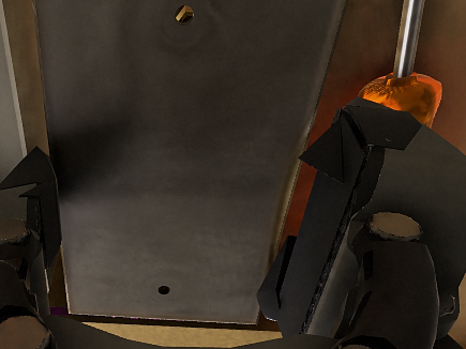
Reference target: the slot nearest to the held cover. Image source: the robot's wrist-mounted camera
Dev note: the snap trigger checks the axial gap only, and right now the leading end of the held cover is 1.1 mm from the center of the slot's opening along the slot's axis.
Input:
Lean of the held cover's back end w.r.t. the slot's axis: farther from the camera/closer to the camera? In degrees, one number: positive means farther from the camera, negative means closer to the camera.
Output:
-1
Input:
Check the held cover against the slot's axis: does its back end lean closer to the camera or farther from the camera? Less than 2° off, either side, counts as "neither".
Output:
neither
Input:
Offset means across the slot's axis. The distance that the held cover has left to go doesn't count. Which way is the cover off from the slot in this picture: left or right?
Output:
right
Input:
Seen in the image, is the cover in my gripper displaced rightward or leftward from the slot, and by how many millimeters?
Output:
Rightward, 7.6 mm
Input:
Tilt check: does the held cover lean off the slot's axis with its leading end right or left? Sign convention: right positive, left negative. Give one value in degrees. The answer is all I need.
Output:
-1
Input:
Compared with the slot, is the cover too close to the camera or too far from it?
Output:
Too close
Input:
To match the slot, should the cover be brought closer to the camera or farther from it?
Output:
Farther
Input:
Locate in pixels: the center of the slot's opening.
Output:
(139, 314)
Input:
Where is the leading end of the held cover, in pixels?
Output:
(160, 318)
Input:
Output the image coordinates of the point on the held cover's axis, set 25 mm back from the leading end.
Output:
(165, 263)
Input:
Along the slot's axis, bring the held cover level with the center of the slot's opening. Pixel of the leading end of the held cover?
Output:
(160, 320)
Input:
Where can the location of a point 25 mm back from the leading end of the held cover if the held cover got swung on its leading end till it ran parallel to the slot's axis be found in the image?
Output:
(164, 263)
